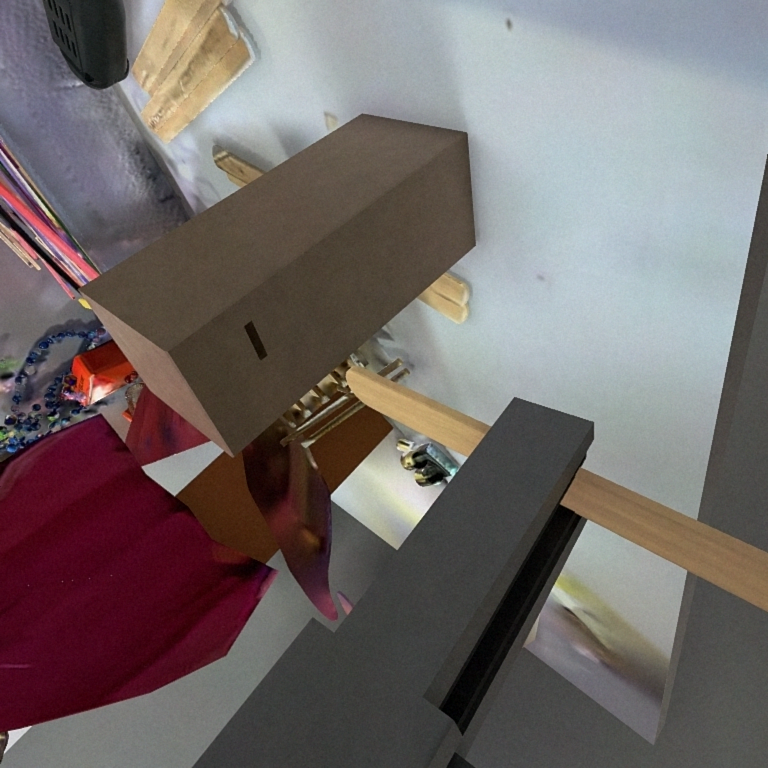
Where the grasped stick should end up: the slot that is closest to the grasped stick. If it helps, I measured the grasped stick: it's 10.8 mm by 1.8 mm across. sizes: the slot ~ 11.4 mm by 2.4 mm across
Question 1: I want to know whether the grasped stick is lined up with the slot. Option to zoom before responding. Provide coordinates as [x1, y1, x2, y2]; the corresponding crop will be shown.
[170, 270, 460, 560]
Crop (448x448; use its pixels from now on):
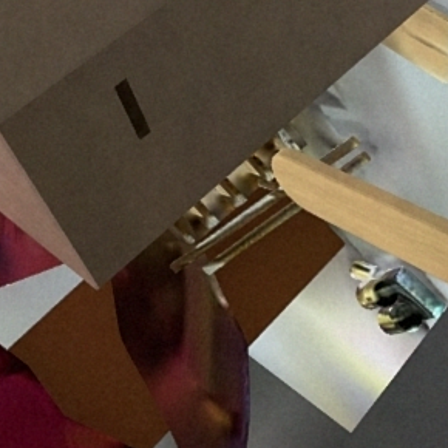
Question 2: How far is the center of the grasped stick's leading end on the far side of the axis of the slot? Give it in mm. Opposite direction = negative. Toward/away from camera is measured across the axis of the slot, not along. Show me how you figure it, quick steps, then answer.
Leading end at (276, 169), slot at (133, 110)
Gap along the axis ≈ 26.1 mm
Pushed straight in, it lands at (163, 105)
Its miss has a component of 23.7 px away from the camera
Scale that way ≈ 4.71 px/mm
Offset = 23.7 / 4.71 = 5.0 mm
=> 5.0
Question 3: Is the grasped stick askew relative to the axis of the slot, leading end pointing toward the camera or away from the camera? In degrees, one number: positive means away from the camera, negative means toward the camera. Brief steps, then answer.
If it were straight, the grasped stick would be seen about 53° from end-on
It's seen about 48° from end-on
Its rear end leans 53 - 48 = 5° toward the camera, so its leading end points away from the camera
=> 5
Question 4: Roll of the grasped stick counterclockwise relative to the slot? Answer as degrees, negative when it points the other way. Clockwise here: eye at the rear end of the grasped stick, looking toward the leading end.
0
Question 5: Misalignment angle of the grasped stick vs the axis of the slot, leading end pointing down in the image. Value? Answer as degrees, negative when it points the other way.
3
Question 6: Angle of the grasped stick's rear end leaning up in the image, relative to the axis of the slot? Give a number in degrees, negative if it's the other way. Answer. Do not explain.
3
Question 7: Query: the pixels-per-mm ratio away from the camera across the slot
4.9
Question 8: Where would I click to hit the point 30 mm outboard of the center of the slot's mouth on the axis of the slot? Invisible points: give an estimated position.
(265, 188)
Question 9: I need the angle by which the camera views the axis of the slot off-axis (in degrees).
43°
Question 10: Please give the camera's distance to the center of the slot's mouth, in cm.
13.8 cm
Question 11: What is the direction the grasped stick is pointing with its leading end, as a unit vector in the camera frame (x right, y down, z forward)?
[-0.71, -0.33, 0.62]
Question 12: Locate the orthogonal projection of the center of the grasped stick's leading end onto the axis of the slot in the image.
(246, 177)
